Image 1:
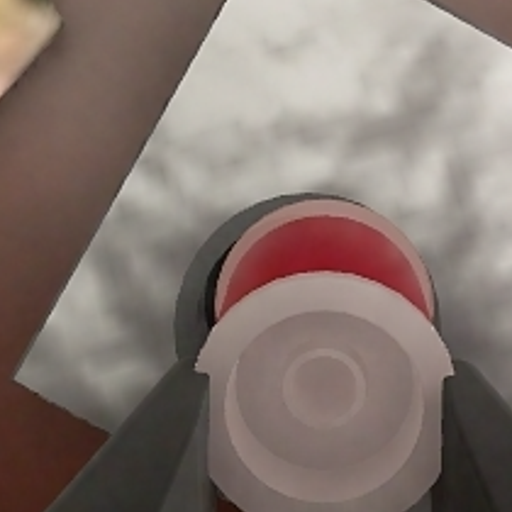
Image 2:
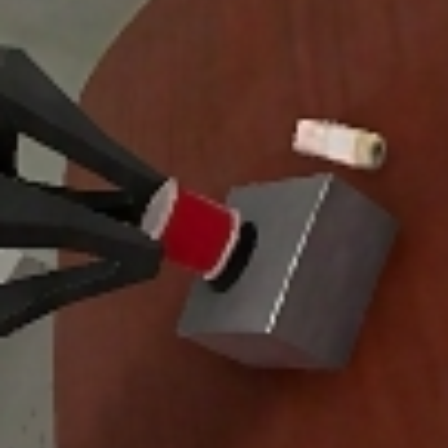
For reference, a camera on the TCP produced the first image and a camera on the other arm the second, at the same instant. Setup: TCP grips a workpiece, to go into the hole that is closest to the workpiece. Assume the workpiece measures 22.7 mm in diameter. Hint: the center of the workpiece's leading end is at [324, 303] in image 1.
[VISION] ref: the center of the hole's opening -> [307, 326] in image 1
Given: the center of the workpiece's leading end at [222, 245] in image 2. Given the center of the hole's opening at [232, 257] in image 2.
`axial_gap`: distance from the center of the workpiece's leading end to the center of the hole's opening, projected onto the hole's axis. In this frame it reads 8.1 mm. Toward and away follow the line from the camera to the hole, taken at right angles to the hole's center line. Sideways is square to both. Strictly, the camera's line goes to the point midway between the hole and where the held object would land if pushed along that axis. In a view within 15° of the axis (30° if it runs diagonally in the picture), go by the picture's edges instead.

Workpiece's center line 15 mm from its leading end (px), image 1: [324, 354]
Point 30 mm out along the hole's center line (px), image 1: [314, 391]
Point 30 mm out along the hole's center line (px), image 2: [166, 220]
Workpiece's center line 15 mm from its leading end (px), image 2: [185, 229]
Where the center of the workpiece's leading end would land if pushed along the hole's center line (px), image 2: [239, 255]
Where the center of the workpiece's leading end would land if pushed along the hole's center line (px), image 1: [321, 291]

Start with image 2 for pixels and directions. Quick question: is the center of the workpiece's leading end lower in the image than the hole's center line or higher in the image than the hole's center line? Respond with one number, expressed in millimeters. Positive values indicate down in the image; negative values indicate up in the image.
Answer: -2

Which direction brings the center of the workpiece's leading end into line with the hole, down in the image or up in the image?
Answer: Down

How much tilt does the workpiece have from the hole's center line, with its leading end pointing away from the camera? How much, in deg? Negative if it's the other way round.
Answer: -7

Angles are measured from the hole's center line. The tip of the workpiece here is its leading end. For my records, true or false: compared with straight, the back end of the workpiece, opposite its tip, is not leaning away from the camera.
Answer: False

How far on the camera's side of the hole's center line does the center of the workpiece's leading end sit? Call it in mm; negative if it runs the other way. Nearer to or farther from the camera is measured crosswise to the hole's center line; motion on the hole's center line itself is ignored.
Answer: 4

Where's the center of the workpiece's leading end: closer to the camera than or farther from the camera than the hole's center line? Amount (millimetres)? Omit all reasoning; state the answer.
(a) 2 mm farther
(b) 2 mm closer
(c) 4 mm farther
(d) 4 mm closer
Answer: d

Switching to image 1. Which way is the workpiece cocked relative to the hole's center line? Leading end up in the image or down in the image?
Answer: Up

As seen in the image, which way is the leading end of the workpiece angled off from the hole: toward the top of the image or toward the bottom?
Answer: top
